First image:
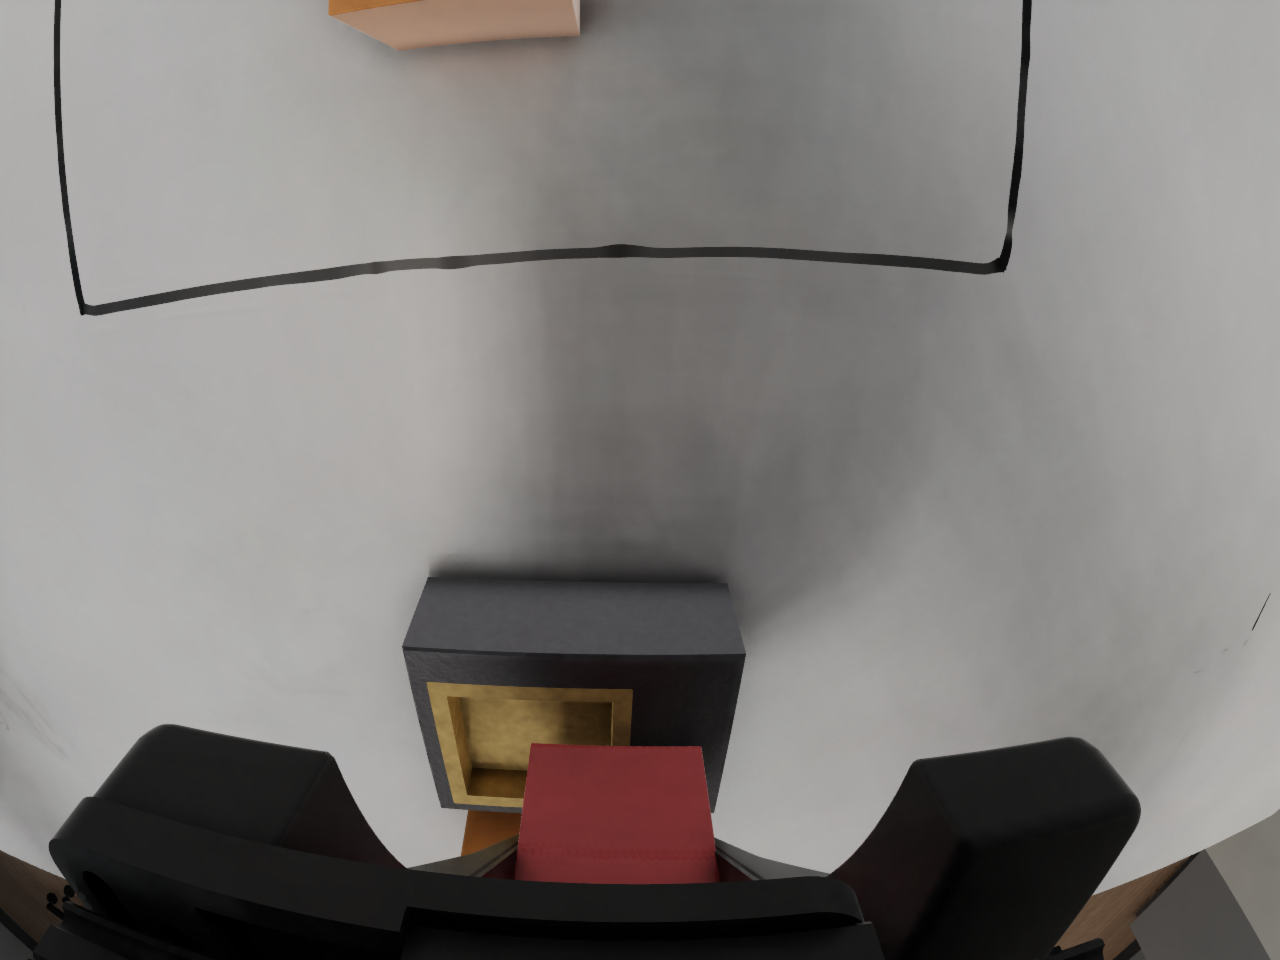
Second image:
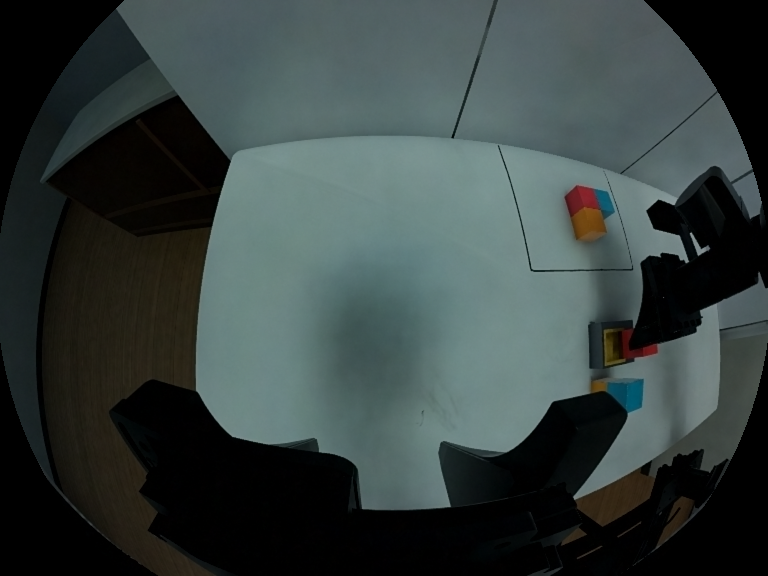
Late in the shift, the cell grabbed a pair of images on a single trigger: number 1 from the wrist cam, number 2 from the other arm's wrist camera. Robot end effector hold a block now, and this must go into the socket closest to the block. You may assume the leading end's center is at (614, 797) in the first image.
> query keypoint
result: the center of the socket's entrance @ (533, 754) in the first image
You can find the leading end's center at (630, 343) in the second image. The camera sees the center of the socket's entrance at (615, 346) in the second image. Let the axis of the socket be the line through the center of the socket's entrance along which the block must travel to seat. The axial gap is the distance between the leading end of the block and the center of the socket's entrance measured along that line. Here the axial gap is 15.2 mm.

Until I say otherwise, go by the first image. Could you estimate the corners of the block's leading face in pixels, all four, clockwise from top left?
(530, 742), (701, 745), (686, 841), (539, 839)
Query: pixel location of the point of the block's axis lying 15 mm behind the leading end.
(614, 845)
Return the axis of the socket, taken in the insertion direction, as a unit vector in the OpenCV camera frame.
[-0.04, -0.44, 0.90]
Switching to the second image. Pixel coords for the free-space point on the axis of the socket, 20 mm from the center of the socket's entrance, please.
(624, 345)
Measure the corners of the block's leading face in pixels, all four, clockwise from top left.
(621, 330), (636, 329), (638, 355), (623, 358)
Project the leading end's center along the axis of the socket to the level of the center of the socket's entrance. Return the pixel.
(623, 344)
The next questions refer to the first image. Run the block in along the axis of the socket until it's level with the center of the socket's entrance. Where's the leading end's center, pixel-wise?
(613, 753)
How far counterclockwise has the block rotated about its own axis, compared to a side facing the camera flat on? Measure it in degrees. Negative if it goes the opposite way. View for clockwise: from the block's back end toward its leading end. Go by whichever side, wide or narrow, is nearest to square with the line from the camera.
-1
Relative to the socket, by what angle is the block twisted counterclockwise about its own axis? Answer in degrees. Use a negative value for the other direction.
0
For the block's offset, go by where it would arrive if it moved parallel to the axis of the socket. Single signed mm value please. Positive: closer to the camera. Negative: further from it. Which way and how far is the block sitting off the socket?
1.9
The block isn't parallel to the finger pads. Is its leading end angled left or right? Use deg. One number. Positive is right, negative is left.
0
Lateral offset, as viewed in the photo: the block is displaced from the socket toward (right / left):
Right
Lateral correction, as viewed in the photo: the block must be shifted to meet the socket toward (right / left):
Left
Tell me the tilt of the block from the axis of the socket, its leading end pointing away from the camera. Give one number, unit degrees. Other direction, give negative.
3
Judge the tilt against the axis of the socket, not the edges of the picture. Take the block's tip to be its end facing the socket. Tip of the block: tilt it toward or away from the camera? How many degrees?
Toward, 3°
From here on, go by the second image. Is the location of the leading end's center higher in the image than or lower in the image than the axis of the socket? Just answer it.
Higher
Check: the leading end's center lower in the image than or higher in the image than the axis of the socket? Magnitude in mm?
2.0 mm higher
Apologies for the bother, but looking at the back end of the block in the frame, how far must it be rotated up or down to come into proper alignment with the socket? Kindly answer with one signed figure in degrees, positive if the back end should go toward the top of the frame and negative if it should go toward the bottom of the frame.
-3°
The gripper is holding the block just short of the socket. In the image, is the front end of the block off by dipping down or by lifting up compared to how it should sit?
down
